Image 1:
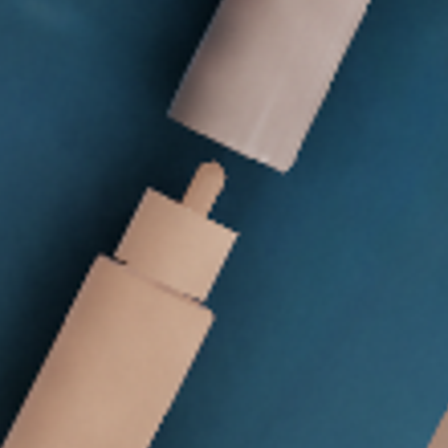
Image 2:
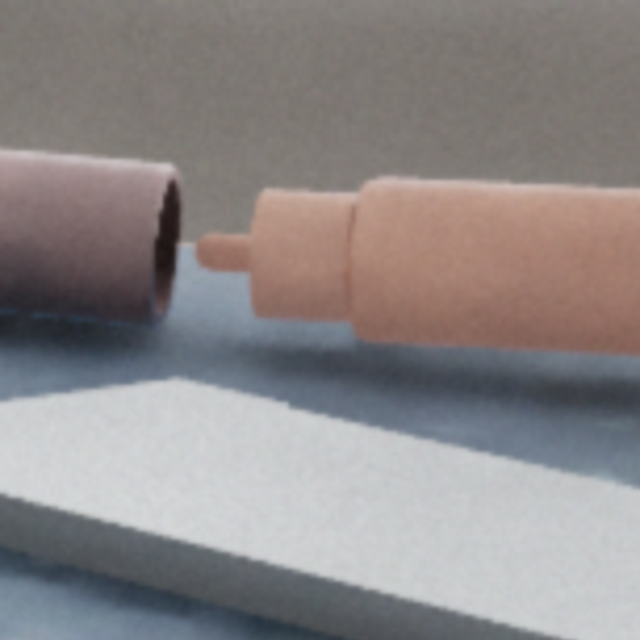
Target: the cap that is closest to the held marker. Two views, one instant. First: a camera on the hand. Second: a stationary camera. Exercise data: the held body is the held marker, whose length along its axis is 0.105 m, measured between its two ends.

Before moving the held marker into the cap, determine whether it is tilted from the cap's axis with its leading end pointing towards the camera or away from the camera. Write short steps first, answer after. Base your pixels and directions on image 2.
If it were straight, the held marker would be seen about 81° from end-on
It's seen about 78° from end-on
Its tail end leans 81 - 78 = 3° towards the camera, so its leading end points away from the camera
So: Away
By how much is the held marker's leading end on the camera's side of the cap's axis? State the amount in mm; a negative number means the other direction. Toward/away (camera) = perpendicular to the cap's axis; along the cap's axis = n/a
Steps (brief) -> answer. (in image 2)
Image 2: leading end at (194, 251), cap at (166, 246)
Image 1: leading end at (217, 163), cap at (226, 143)
Let g be the gap along the axis, d the offset away from image 2's camera, and s the offset downward in image 2
s ≈ 0.1 mm
In image 2 it looks 2.0 mm out along the axis: 0.99 g + 0.16 d = 2.0
In image 1 it looks 0.0 mm across the axis (right is positive): 0.84 d - 0.54 s = 0.0
Solving: g = 2.0 mm, d = 0.1 mm
So: -0.1
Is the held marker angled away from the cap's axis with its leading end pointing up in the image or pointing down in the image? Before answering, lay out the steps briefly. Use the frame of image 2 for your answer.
Leading end at (194, 251)
30 mm back along its center line: (622, 272)
If it were straight, that would be at (623, 293)
The difference has a component of 20.9 px up in the image
At about 14.62 px/mm, that's 20.9 / 14.62 = 1.4 mm
Its tail end leans asin(1.4 / 30) = 3° that way, so its leading end points down in the image
So: Down
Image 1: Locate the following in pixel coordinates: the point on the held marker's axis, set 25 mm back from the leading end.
(92, 409)
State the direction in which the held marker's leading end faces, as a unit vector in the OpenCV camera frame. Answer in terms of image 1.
[0.45, -0.89, -0.11]
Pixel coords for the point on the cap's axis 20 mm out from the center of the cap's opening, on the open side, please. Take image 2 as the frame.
(450, 274)
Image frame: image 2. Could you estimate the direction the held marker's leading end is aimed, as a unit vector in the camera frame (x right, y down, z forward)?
[-0.97, -0.07, 0.25]
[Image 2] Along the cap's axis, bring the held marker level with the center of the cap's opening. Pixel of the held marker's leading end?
(166, 248)
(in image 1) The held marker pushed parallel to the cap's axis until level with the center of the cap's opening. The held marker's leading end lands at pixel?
(226, 143)
